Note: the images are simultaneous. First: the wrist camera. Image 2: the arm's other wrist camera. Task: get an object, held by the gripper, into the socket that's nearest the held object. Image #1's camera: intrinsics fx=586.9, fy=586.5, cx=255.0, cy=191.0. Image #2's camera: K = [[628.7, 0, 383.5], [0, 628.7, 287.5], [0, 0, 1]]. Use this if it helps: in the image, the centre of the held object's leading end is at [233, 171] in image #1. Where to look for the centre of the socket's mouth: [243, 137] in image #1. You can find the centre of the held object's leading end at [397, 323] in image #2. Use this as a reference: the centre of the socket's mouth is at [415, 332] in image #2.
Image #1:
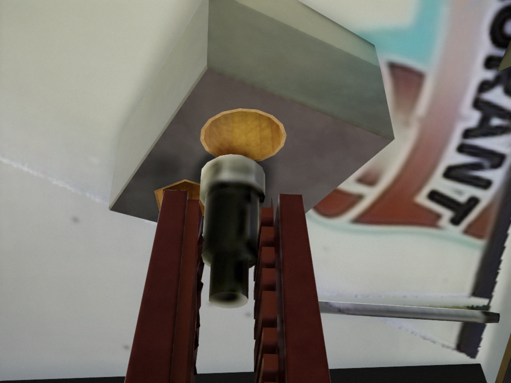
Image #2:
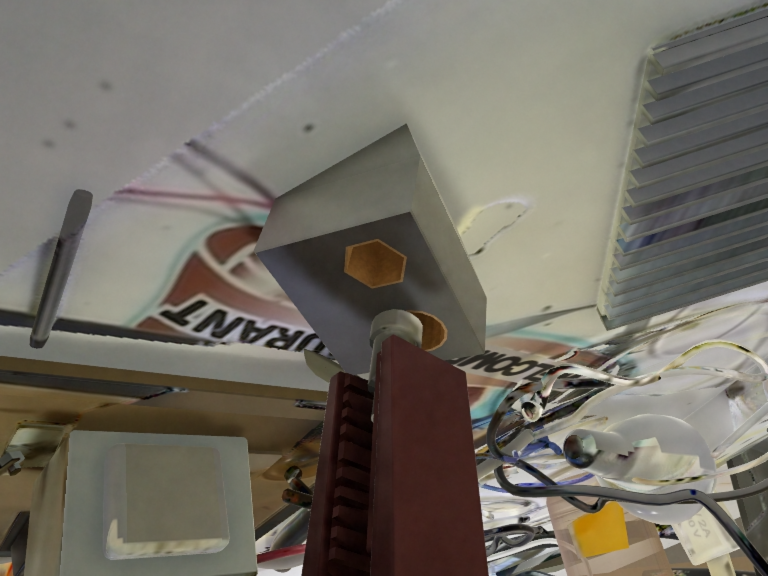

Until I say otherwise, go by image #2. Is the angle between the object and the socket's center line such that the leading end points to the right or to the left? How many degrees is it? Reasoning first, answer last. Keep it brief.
Leading end at [397, 323]
10 mm back along its center line: [393, 355]
If it were straight, that would be at [392, 355]
The difference has a component of 1.6 px to the right
At about 4.22 px/mm, that's 1.6 / 4.22 = 0.4 mm
Its tail end leans asin(0.4 / 10) = 2° that way, so its leading end points to the left
Answer: Left, 2°
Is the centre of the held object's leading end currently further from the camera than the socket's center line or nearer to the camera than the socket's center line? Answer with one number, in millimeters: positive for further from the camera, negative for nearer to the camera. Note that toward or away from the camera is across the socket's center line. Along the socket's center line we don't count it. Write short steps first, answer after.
Image #2: leading end at [397, 323], socket at [415, 332]
Image #1: leading end at [233, 171], socket at [243, 137]
Let g be the gap along the axis, d the offset away from image #2's camera, and s the offset to the right in image #2
s ≈ -4.8 mm
In image #2 it looks -1.4 mm out along the axis: 0.77 g + 0.64 d + 0.01 s = -1.4
In image #1 it looks 6.6 mm out along the axis: 0.77 g - 0.33 d - 0.54 s = 6.6
Solving: g = 2.8 mm, d = -5.5 mm
Answer: -5.5
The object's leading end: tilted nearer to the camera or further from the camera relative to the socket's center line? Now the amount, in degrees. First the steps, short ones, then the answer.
If it were straight, the object would be seen about 49° from end-on
It's seen about 49° from end-on
Its tail end leans 49 - 49 = 0°
Answer: 0°
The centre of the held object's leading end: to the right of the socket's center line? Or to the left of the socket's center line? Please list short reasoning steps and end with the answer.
Leading end at [397, 323], socket at [415, 332]
Gap along the axis ≈ 2.9 mm
Pushed straight in, it lands at [398, 315]
Its miss has a component of 18.8 px to the left
Scale that way ≈ 3.94 px/mm
Offset = 18.8 / 3.94 = 4.8 mm
Answer: Left
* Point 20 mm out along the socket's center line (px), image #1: [244, 227]
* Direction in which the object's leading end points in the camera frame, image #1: [0.01, -0.81, 0.58]
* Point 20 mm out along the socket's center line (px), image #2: [406, 396]
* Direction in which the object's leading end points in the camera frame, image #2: [0.10, -0.71, 0.70]
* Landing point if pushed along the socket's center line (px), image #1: [233, 159]
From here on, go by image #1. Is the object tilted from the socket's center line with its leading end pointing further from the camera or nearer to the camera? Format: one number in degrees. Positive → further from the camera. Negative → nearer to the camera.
1
